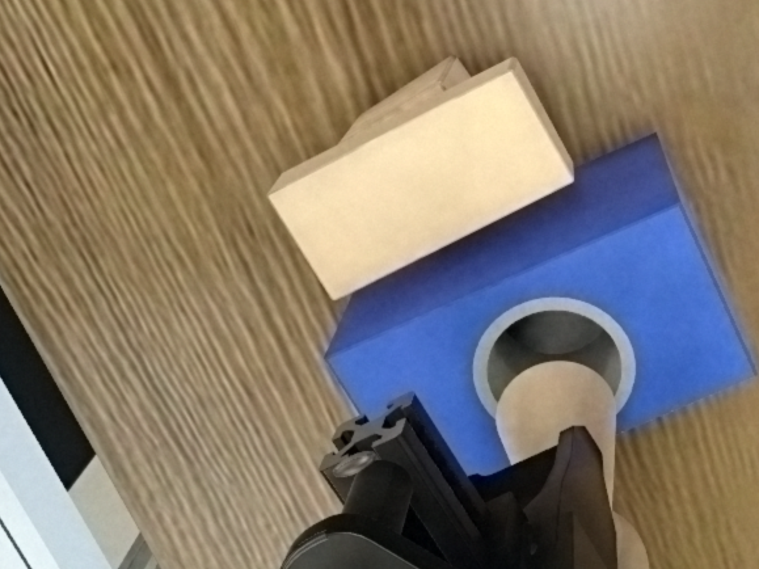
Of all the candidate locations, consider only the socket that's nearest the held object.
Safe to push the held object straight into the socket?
No. Tilt the held object's rear end 4.8° left, pivoting on its leading end. Then push it straight in.
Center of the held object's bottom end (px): [556, 413]
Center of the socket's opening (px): [554, 371]
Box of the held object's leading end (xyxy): [495, 359, 615, 465]
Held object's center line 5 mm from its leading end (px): [558, 426]
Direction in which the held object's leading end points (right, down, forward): [-0.17, -0.33, 0.93]
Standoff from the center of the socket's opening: 17 mm
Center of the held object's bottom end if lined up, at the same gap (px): [554, 412]
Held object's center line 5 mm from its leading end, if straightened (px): [556, 427]
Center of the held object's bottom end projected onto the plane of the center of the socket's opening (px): [556, 372]
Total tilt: 5.0°
